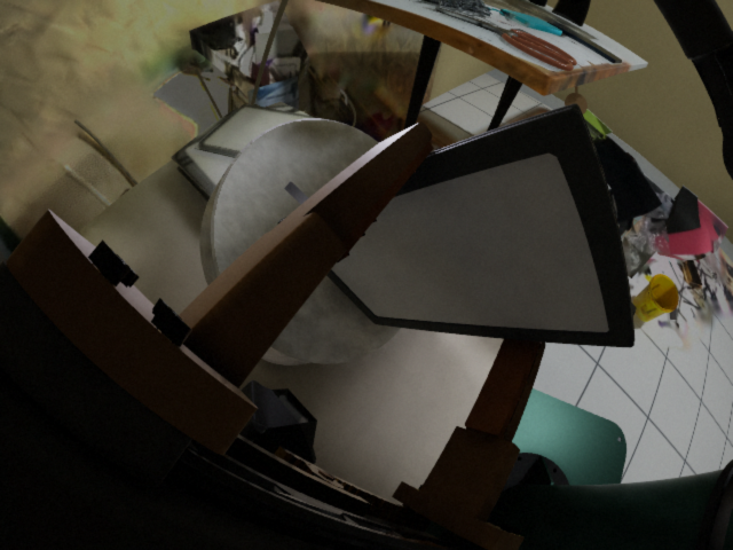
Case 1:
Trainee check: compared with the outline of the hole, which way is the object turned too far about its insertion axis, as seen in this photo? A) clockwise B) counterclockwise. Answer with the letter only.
A
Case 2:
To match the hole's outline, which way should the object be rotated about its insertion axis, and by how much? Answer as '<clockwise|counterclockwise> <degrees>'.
counterclockwise 4
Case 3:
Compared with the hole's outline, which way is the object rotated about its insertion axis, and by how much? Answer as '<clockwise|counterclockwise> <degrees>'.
clockwise 4
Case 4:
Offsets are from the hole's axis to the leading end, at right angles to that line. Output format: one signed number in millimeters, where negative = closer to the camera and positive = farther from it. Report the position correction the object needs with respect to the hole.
11.8
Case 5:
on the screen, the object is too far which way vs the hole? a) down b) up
a
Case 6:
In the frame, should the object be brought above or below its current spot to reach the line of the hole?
Above
